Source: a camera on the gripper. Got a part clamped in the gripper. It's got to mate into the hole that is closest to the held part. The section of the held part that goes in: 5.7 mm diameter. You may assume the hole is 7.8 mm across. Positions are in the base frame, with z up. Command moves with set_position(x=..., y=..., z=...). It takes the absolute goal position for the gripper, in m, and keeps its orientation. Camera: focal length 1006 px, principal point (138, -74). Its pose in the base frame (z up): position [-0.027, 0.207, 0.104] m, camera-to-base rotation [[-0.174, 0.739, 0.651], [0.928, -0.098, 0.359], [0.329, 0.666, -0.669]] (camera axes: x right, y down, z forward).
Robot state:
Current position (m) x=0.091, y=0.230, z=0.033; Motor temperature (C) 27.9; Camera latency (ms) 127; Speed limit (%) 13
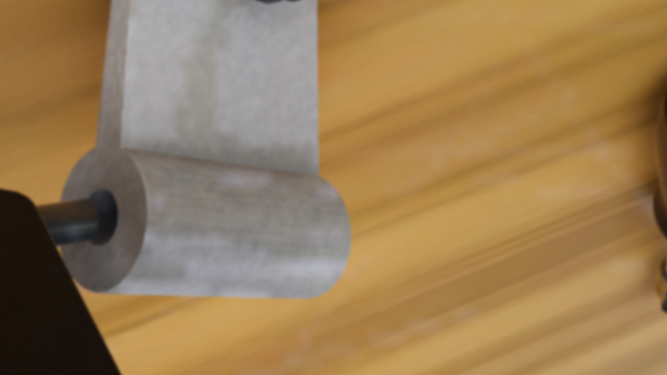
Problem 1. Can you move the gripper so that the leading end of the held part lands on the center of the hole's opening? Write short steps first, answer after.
Now at x=0.091, y=0.230, z=0.033
Move by x=0.001, y=0.002, z=0.000
x: 0.091 + 0.001 = 0.092
y: 0.230 + 0.002 = 0.232
z: 0.033 + 0.000 = 0.033
=> set_position(x=0.092, y=0.232, z=0.033)
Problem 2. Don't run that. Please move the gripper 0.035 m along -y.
set_position(x=0.091, y=0.195, z=0.033)
